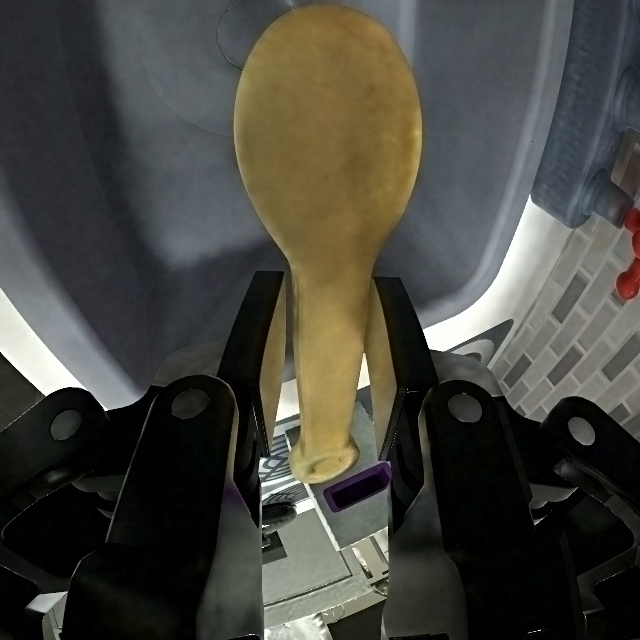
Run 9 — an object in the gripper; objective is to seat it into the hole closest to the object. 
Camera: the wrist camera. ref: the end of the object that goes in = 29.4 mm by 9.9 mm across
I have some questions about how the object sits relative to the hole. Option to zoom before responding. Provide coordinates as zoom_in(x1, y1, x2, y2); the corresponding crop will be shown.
zoom_in(140, 230, 440, 530)
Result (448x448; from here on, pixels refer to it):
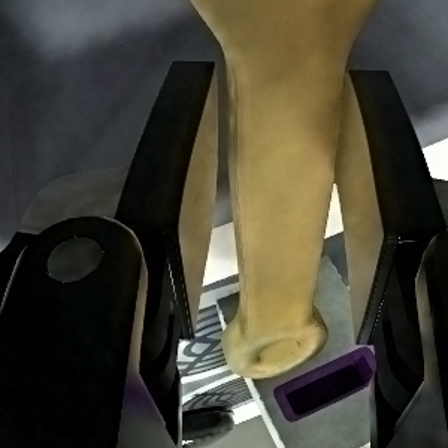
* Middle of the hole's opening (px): [329, 383]
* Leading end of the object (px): [273, 364]
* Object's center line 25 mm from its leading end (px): [275, 320]
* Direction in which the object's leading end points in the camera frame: [-0.01, 0.83, 0.56]

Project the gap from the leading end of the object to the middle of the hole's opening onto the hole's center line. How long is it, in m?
Hard to tell when looking along the axis: roughly 0.0170 to 0.0350 m. A side view would settle it.
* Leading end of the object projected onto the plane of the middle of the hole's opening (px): [273, 379]

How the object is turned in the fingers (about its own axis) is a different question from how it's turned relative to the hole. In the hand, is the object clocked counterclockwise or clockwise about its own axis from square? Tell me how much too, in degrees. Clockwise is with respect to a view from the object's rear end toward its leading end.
18° counterclockwise

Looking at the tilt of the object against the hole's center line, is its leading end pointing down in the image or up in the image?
Down

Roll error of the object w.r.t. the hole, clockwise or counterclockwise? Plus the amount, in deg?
7° clockwise

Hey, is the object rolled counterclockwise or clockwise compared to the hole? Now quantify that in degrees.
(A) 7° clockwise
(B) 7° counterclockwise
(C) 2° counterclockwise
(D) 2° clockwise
A

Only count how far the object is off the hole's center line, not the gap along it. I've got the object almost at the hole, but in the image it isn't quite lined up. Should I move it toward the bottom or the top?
bottom

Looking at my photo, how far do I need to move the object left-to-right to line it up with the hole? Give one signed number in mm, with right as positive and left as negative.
+19.4 mm
